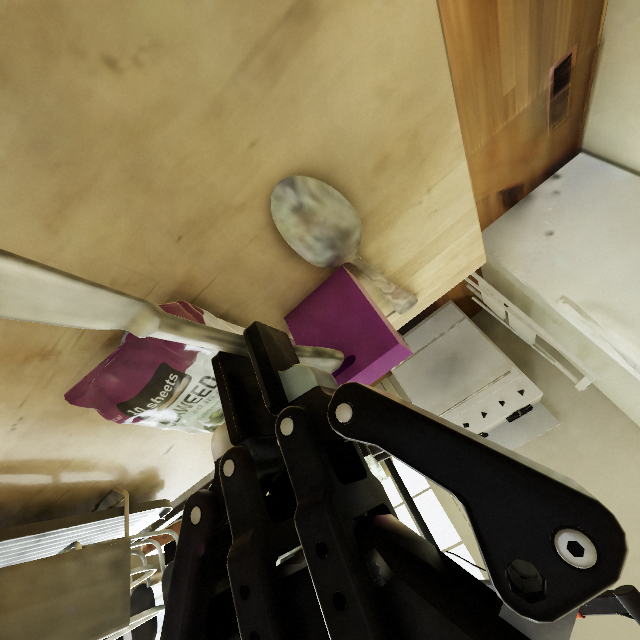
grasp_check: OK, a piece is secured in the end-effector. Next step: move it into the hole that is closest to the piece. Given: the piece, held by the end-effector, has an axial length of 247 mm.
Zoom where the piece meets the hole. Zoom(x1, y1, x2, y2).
zoom(290, 310, 390, 410)
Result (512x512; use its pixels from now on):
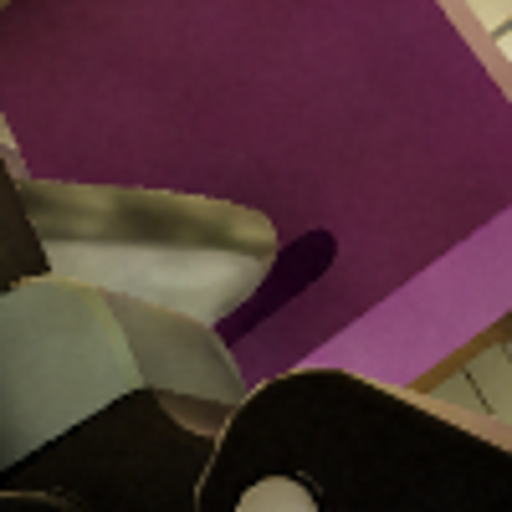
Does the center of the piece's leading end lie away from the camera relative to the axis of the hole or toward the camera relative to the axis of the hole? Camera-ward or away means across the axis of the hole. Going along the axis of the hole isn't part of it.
Away
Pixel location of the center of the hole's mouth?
(251, 300)
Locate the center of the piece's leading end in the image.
(232, 295)
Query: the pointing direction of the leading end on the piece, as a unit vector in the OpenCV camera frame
[0.53, 0.25, 0.81]
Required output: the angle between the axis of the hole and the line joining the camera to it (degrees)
32
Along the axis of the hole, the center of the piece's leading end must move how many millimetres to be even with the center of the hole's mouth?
1 mm
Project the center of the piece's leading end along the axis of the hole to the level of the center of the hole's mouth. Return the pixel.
(238, 297)
